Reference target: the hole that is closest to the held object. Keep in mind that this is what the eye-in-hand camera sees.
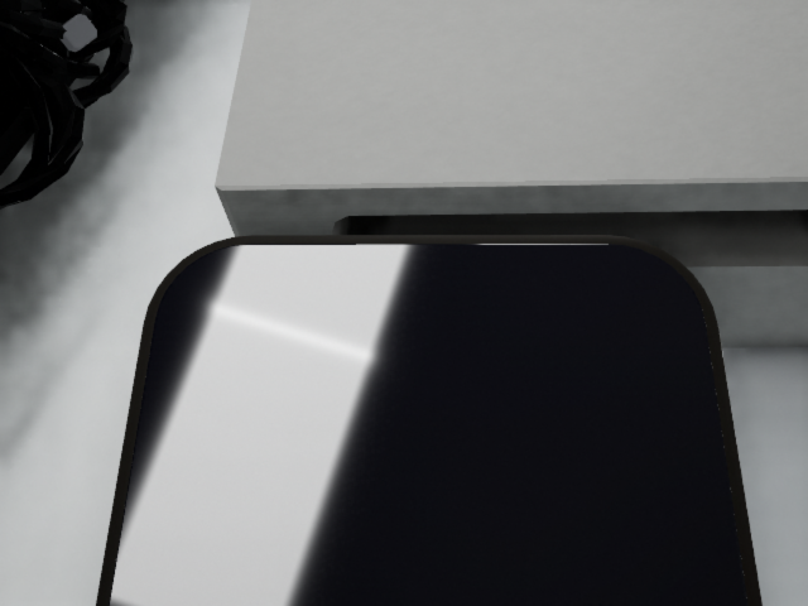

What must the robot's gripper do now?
Tilt the held object's rear end 7.9° closer to the camera, pivoting on its leading end. Move the held object 22.6 mm right and 10.1 mm farther from the camera. Then guide it straight in.
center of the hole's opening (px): (590, 241)
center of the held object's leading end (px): (427, 245)
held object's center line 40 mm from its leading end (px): (424, 557)
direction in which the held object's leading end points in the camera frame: [0.02, -0.92, 0.40]
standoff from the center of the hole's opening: 5.9 mm
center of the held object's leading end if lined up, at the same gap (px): (594, 275)
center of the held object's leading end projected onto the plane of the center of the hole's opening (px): (427, 211)
